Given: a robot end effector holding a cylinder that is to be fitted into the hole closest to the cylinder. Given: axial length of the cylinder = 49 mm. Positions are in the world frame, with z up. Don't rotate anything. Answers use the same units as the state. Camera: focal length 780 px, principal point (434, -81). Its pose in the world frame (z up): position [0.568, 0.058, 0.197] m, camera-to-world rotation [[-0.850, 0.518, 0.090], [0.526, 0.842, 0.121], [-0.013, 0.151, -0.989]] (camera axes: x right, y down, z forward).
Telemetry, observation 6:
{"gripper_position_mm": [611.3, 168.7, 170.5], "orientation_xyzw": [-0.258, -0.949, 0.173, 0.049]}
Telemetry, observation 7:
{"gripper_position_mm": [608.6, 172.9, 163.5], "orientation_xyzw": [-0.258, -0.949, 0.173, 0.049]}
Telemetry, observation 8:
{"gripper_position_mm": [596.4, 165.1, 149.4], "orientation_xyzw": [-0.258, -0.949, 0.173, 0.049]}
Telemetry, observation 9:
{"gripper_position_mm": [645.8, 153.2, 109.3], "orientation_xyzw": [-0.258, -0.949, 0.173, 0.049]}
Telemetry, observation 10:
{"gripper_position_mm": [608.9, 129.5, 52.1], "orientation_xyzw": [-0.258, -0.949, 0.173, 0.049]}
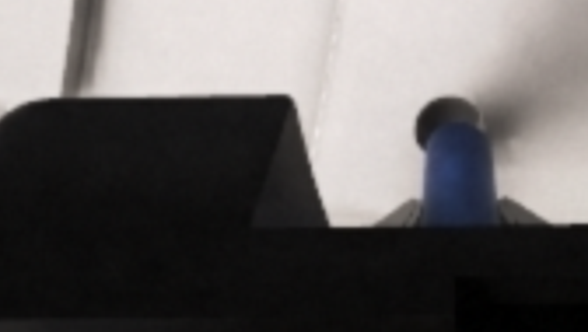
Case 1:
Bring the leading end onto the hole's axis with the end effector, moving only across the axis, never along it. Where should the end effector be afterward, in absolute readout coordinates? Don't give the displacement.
[608.7, 124.9, 52.1]
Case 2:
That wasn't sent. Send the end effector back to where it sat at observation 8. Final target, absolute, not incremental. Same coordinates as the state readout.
[596.4, 165.1, 149.4]
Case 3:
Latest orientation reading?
[-0.258, -0.949, 0.173, 0.049]
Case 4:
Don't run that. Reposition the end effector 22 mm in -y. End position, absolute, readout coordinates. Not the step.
[608.9, 107.5, 52.1]
